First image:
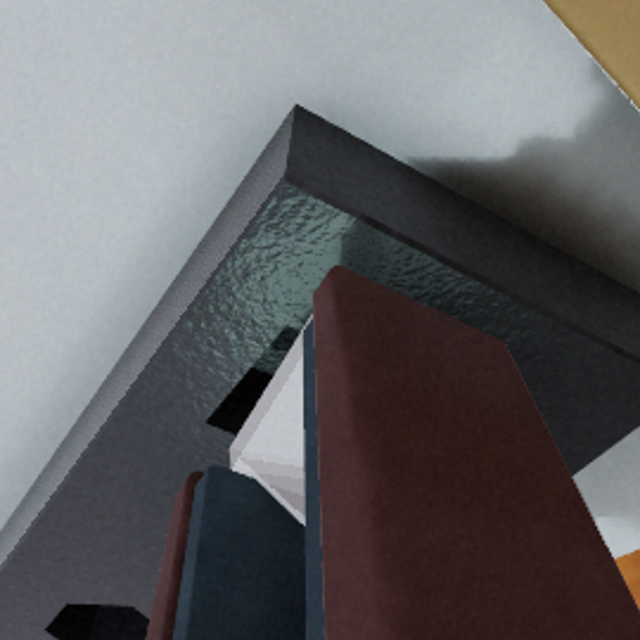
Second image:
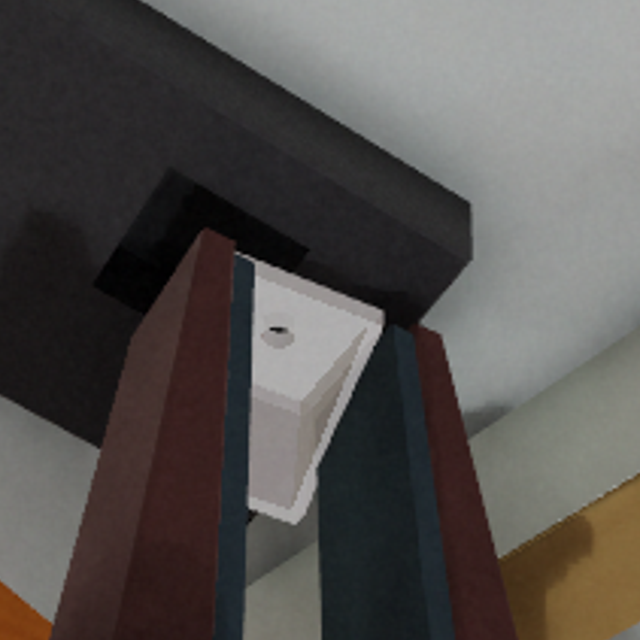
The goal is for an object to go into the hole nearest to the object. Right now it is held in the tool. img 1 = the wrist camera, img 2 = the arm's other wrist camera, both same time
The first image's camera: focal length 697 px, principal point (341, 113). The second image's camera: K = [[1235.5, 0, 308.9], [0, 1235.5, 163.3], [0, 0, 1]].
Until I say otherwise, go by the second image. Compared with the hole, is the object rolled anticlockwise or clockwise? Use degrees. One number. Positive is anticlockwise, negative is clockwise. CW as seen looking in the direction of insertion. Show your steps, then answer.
Across its leading end, its midline runs from (200, 302) to (343, 357)
Matched to the hole, that would run from (202, 299) to (340, 360)
So it's rolled about 4° anticlockwise
Final answer: +4
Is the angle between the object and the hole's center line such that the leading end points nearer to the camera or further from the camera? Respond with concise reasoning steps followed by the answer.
Leading end at (273, 330)
10 mm back along its center line: (266, 391)
If it were straight, that would be at (262, 377)
The difference has a component of 14.2 px further from the camera
At about 6.36 px/mm, that's 14.2 / 6.36 = 2.2 mm
Its tail end leans asin(2.2 / 10) = 13° that way, so its leading end points nearer to the camera
Final answer: Nearer
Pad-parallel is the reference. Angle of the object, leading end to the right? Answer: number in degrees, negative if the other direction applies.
-1
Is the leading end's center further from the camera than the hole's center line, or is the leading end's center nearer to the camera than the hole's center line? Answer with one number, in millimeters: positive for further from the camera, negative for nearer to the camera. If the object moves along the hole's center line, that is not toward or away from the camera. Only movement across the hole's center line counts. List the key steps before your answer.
The second image: leading end at (273, 330), hole at (198, 267)
The first image: leading end at (357, 399), hole at (320, 409)
Let g be the gap along the axis, d the offset away from the second image's camera, and s the offset to the right in the second image
s ≈ 11.9 mm
In the second image it looks 4.7 mm out along the axis: 0.56 g + 0.82 d - 0.05 s = 4.7
In the first image it looks -1.2 mm out along the axis: 0.8 g + 0.13 d - 0.59 s = -1.2
Solving: g = 7.0 mm, d = 1.7 mm
Final answer: +1.7
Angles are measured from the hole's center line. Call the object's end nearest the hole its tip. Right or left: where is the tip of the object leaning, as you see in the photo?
left
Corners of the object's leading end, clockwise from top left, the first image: (314, 309), (481, 352), (391, 473), (229, 448)
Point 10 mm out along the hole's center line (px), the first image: (316, 482)
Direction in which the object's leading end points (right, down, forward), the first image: [-0.22, -0.45, 0.86]
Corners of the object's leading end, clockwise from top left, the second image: (236, 251), (383, 311), (306, 401), (167, 349)
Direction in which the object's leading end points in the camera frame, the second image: [0.07, -0.66, 0.75]
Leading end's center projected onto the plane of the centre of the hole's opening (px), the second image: (279, 300)
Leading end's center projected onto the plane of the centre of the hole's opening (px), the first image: (356, 350)
